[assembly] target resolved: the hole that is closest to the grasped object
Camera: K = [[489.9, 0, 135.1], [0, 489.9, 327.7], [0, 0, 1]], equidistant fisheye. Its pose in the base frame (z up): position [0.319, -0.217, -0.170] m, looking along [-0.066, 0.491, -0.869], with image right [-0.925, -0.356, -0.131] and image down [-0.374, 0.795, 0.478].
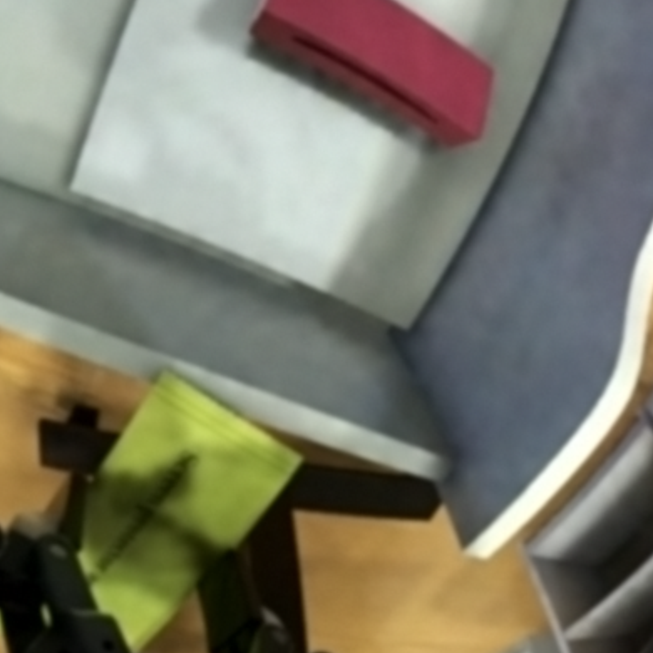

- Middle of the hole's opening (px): (371, 78)
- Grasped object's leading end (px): (239, 416)
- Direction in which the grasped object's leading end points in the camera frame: [0.55, -0.83, -0.14]
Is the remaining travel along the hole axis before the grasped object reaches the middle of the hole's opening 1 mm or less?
No
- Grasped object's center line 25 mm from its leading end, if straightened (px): (207, 483)
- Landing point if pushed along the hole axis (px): (368, 76)
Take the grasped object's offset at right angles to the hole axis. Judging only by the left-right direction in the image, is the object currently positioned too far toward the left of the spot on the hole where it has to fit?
Yes
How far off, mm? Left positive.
0.9 mm
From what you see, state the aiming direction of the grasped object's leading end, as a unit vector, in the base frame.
[-0.19, -0.92, -0.35]
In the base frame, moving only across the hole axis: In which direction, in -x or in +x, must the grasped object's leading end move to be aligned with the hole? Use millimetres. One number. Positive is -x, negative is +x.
1.1
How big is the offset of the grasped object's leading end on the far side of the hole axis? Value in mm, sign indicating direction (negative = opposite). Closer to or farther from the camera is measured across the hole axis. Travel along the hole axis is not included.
-0.7
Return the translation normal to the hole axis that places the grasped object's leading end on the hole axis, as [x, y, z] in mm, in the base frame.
[-1.1, 0.1, -0.3]
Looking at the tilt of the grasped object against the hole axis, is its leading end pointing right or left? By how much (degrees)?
11 degrees right
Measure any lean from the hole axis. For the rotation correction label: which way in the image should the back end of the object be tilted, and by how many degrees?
Right, 11°
